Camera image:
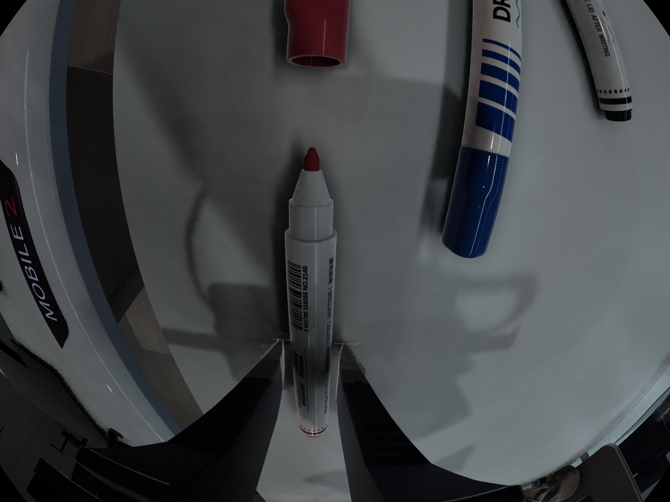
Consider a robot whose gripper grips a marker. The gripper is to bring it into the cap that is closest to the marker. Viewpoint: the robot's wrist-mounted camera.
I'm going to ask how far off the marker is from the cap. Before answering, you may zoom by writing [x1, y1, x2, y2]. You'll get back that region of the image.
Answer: [220, 0, 520, 300]
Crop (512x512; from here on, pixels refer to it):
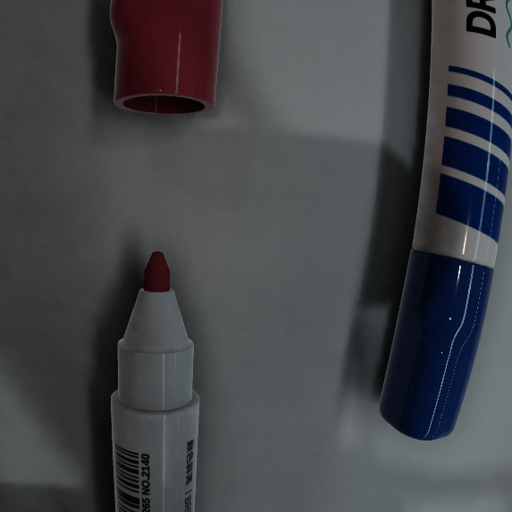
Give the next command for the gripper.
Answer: It's lined up and straight, so slide it straight in.
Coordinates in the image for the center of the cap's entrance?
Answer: [164, 105]
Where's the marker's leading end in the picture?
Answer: [157, 251]
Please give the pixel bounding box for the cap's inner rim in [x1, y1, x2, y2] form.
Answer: [122, 95, 204, 113]
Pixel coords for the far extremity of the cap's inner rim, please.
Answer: [163, 113]
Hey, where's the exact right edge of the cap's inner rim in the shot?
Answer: [205, 107]
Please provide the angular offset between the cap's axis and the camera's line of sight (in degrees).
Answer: 77 degrees
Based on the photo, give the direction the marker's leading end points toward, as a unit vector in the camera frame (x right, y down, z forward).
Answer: [0.04, -0.90, -0.44]
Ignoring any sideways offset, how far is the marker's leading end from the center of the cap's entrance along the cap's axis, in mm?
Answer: 23.0 mm
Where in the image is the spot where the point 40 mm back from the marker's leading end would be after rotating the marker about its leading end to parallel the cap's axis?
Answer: [150, 479]
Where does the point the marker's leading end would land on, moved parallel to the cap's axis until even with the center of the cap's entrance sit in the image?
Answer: [166, 102]
